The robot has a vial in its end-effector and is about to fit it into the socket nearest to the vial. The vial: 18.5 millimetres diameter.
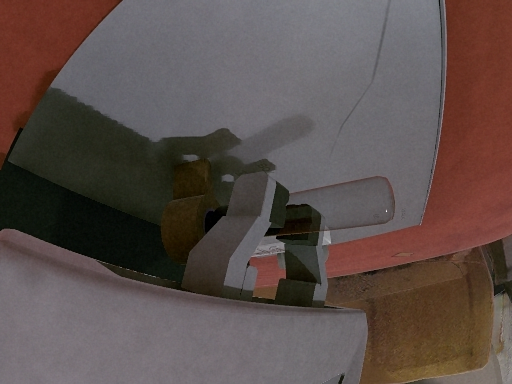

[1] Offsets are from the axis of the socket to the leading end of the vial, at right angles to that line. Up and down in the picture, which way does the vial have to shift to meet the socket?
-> Down
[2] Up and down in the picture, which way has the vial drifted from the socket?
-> Up
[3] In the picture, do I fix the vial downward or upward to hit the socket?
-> Fix it downward in the picture.
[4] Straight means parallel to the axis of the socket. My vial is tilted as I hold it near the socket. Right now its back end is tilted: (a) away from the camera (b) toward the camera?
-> b
